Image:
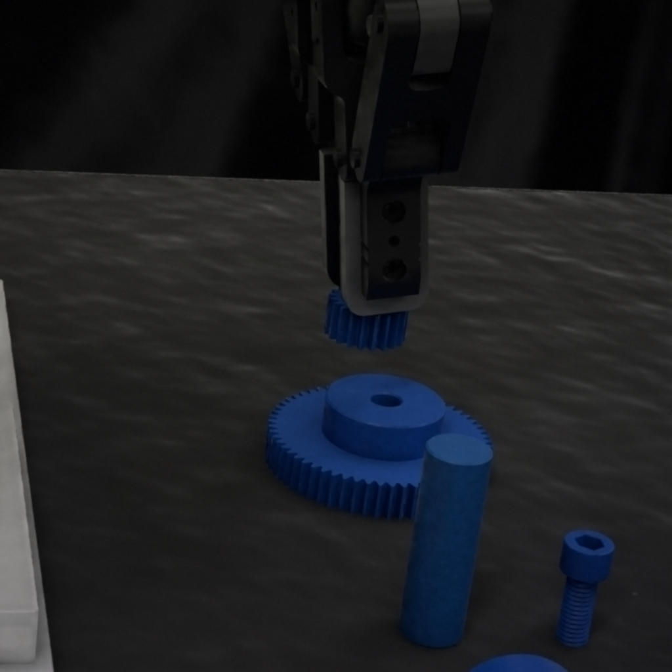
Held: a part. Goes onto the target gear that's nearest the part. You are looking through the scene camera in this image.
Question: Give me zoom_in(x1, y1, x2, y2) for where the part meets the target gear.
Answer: zoom_in(190, 250, 500, 560)
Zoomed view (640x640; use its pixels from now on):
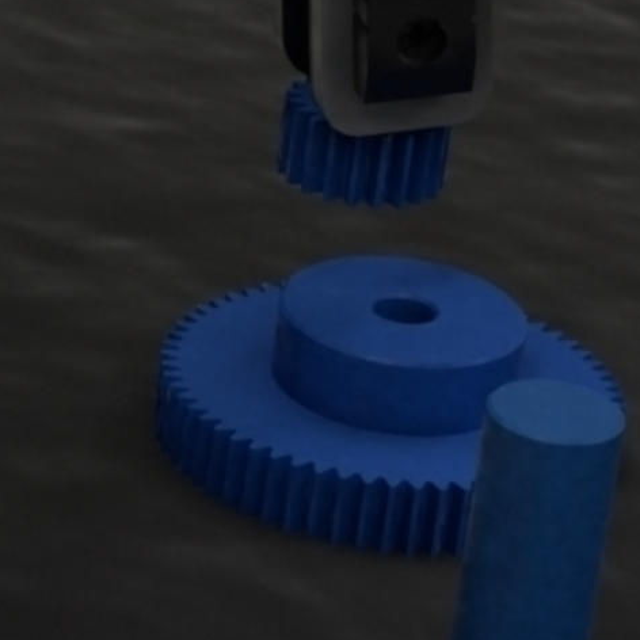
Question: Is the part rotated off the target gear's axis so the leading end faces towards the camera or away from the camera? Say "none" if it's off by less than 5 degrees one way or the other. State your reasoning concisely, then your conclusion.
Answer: Leading end at (359, 175)
10 mm back along its center line: (369, 104)
If it were straight, that would be at (369, 104)
The difference has a component of 0.5 px away from the camera
At about 2.96 px/mm, that's 0.5 / 2.96 = 0.2 mm
Its tail end leans asin(0.2 / 10) = 1° that way, so its leading end points towards the camera
Final answer: none
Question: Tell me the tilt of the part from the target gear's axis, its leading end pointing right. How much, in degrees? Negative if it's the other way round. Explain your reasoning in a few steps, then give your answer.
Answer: Leading end at (359, 175)
10 mm back along its center line: (369, 104)
If it were straight, that would be at (369, 104)
The difference has a component of 0.2 px right
At about 7.76 px/mm, that's 0.2 / 7.76 = 0.0 mm
Its tail end leans asin(0.0 / 10) = 0° that way
Final answer: 0
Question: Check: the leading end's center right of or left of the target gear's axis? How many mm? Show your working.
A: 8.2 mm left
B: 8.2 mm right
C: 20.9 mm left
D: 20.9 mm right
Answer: Leading end at (359, 175), target gear at (404, 308)
Gap along the axis ≈ 16.9 mm
Pushed straight on, it lands at (343, 292)
Its miss has a component of 62.3 px left
Scale that way ≈ 7.63 px/mm
Offset = 62.3 / 7.63 = 8.2 mm
Final answer: A
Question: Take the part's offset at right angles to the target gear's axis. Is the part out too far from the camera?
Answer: Yes
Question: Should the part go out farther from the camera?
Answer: No
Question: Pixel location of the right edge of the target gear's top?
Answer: (529, 325)
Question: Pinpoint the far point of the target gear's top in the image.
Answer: (410, 256)
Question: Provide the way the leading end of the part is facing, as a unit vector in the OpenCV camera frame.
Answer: [-0.12, 0.92, 0.38]
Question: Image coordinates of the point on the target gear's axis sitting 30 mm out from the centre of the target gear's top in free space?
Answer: (434, 98)
